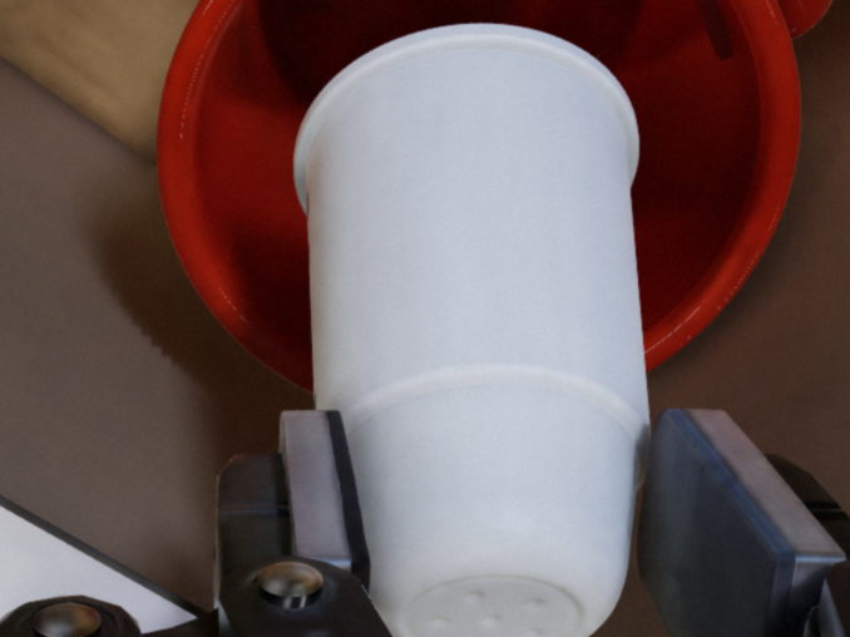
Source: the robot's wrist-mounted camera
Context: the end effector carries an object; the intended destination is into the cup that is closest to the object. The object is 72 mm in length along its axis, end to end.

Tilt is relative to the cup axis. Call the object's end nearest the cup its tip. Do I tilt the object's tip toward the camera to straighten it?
No.
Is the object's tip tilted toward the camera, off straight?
Yes.
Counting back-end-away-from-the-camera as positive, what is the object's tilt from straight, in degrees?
18.1 degrees
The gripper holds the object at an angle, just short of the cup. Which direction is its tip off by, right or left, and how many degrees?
Right, 2.3 degrees
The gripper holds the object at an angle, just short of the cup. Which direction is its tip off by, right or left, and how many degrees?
Right, 2.3 degrees
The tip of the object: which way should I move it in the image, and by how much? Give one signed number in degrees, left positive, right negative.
2.3°
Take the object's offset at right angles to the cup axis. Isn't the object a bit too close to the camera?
Yes
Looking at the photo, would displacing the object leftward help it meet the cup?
No
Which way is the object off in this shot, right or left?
It's off to the left.
